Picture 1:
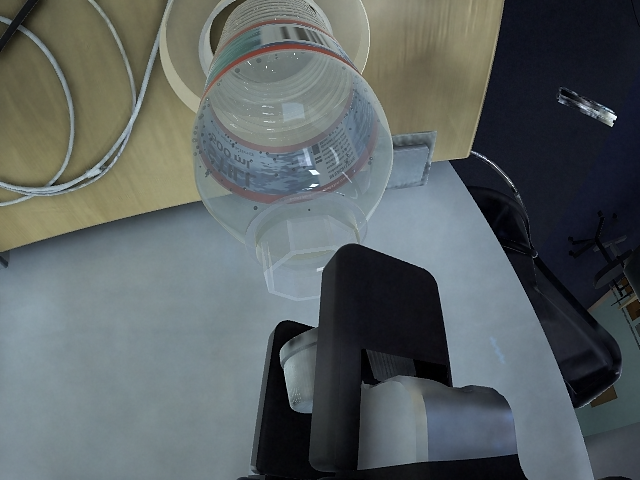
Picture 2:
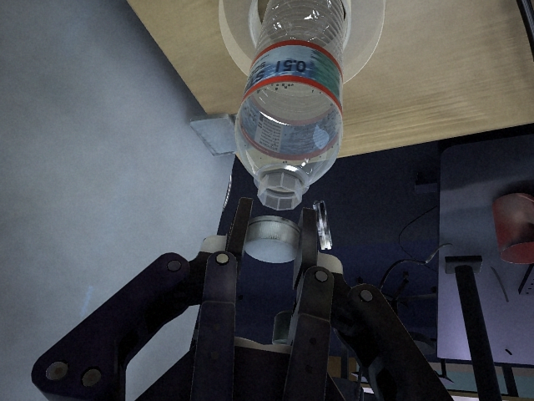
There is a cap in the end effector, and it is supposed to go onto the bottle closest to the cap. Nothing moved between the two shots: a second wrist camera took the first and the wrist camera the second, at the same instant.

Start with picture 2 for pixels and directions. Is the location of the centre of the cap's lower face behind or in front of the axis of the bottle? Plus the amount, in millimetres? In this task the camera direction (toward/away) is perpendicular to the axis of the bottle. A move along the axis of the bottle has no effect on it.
behind, 5.1 mm
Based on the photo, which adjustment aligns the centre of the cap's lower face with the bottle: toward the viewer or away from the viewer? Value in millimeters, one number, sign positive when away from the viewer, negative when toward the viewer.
-5.1
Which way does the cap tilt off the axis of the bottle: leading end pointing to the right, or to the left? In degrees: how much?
0°
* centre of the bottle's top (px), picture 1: (313, 276)
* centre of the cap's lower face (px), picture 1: (347, 344)
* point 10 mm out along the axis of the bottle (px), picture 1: (321, 316)
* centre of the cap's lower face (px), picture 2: (273, 230)
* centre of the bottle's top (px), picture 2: (279, 198)
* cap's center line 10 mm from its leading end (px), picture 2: (271, 247)
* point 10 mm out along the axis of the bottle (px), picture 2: (277, 214)
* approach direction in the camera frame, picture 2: [0.13, -0.82, 0.56]
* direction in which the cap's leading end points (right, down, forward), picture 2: [0.13, -0.82, 0.56]
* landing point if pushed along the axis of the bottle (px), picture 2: (277, 203)
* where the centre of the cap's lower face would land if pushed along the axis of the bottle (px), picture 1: (332, 279)
